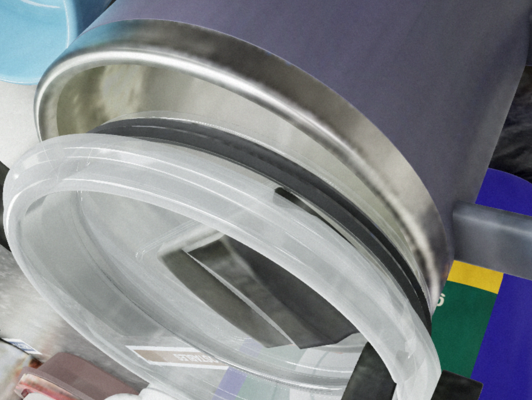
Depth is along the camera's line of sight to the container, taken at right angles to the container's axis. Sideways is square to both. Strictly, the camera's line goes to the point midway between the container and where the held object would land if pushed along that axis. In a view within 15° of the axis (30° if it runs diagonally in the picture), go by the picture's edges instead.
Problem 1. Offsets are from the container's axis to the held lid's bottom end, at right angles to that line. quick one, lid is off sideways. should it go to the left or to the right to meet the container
to the left

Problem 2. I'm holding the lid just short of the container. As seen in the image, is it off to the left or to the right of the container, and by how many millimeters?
To the right, 6.8 mm

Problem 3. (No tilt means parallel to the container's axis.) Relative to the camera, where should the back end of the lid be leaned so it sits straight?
Away from the camera
